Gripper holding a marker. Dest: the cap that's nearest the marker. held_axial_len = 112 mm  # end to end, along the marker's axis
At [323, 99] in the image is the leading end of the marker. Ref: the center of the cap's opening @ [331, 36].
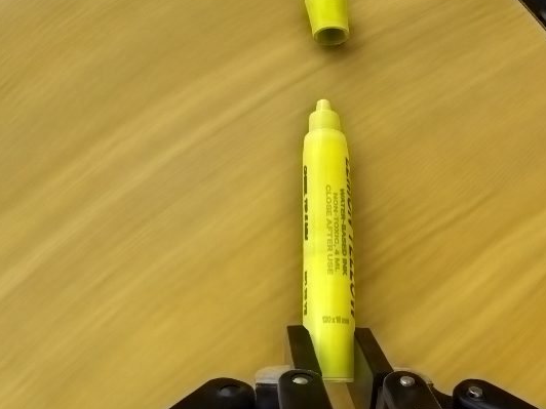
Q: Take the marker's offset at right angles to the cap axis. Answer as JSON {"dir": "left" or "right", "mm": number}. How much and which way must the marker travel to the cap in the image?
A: {"dir": "right", "mm": 6.9}
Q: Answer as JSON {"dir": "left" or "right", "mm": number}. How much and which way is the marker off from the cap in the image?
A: {"dir": "left", "mm": 6.9}
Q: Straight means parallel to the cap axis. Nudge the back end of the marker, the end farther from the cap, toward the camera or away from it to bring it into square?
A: Away from it
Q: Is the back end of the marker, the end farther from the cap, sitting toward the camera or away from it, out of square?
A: Toward the camera
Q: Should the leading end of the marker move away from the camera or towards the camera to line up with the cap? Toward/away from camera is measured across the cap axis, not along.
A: Away
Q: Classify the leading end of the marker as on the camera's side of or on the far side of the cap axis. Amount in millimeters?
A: Camera's side, 4.4 mm
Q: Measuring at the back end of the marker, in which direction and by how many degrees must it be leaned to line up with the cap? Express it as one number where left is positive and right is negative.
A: -3°
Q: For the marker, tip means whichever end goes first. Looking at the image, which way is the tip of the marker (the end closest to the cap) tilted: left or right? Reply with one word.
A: right
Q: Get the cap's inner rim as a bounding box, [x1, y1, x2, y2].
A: [316, 28, 346, 43]
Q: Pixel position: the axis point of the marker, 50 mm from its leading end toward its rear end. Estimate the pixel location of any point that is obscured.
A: [327, 211]
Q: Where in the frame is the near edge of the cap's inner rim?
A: [330, 28]
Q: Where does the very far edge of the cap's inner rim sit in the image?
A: [332, 43]
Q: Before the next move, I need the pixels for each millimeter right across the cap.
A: 2.3
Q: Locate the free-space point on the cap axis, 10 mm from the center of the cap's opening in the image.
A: [334, 54]
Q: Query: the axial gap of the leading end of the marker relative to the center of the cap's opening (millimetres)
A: 34.1 mm
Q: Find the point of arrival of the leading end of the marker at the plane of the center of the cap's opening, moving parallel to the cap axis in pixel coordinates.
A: [314, 32]
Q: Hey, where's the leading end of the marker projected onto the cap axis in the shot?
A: [340, 102]
